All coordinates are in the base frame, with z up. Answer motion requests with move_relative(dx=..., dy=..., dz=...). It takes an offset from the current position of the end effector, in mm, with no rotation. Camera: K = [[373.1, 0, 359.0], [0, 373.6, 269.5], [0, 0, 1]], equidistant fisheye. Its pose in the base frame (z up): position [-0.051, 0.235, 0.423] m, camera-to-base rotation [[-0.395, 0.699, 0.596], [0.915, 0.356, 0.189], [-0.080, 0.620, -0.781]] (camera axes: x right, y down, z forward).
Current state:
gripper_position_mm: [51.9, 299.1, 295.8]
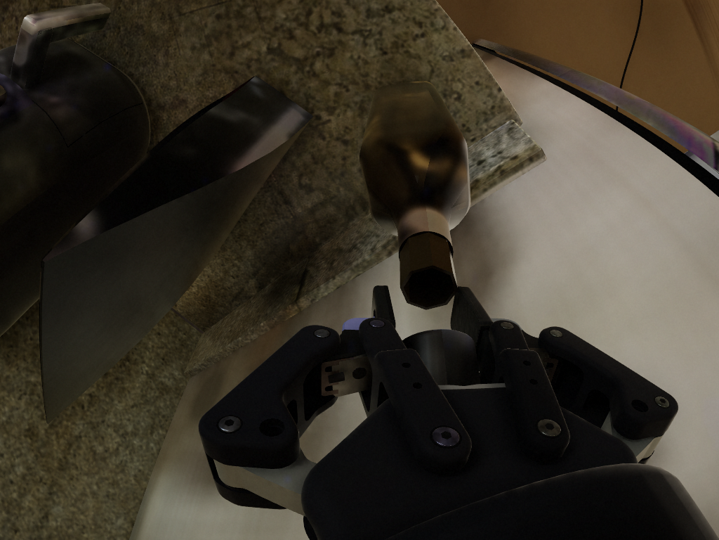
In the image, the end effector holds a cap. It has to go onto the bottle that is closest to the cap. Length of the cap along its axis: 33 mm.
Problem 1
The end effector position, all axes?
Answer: [51.9, 299.1, 295.8]
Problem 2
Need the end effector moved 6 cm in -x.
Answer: move_relative(dx=-60.0, dy=0.0, dz=0.0)
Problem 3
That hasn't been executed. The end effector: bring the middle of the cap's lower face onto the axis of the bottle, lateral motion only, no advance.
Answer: move_relative(dx=-3.0, dy=-2.2, dz=0.0)
